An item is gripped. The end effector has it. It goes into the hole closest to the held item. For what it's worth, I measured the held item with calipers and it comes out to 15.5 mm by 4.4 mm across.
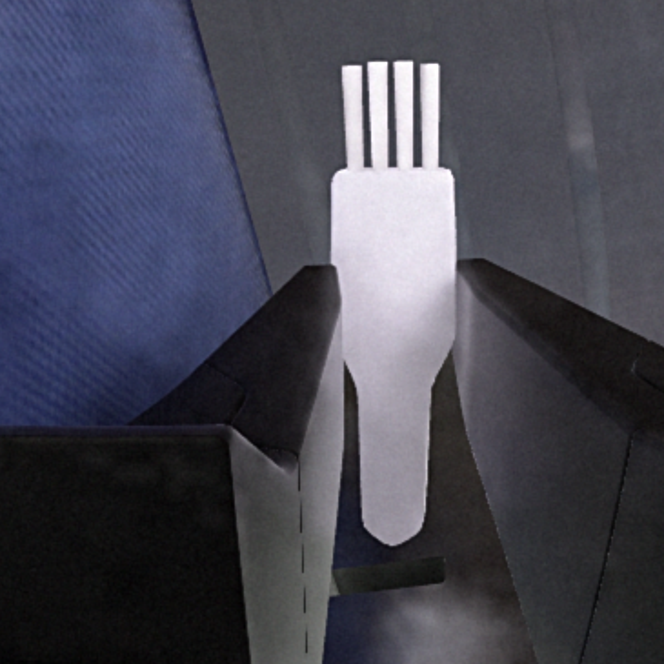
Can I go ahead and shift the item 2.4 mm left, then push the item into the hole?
Not yet. Swing the item's rear end 14° left and 11° towards the camera, pivoting on its leading end. Turn it 2° counterclockwise, as seen from its rear end. Then make that move, and guide it straight in.
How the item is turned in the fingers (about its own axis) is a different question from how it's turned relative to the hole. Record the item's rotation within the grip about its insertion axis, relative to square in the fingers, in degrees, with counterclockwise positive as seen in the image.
-11°
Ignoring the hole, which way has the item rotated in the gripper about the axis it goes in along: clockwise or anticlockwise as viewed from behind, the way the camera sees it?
clockwise
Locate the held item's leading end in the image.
[393, 539]
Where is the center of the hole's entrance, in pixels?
[386, 576]
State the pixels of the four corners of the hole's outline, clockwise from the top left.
[330, 569], [444, 555], [445, 582], [326, 596]
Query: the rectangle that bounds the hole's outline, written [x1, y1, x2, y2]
[326, 555, 445, 596]
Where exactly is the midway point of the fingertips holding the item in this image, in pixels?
[382, 304]
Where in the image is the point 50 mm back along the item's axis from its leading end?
[392, 165]
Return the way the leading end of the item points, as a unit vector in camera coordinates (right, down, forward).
[0.03, 0.99, 0.14]
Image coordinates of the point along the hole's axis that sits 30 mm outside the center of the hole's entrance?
[335, 404]
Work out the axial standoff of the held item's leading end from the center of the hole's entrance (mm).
6.7 mm
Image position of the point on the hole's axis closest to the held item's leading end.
[376, 542]
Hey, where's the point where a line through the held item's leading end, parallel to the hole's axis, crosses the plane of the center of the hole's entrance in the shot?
[403, 573]
